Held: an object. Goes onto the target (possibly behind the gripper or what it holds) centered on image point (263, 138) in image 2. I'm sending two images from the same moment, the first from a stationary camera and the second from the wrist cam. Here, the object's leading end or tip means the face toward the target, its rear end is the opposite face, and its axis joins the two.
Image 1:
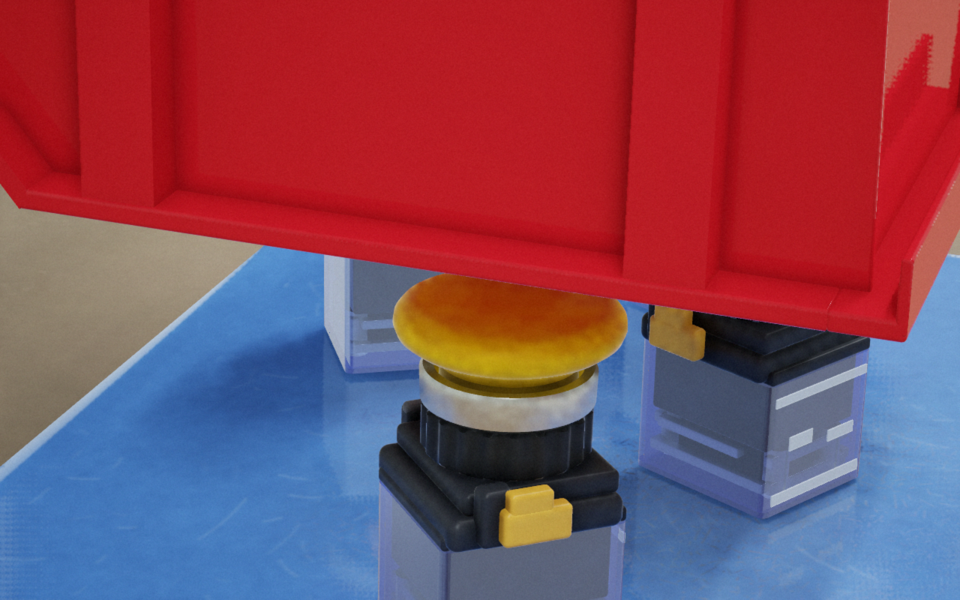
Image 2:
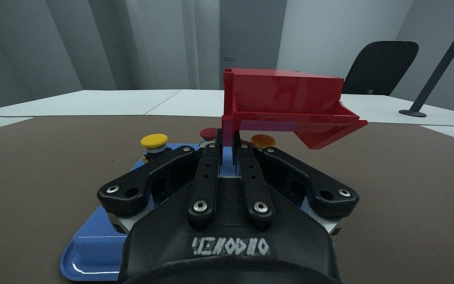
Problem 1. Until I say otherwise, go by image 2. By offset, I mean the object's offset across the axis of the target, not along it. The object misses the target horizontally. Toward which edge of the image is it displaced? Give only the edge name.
left
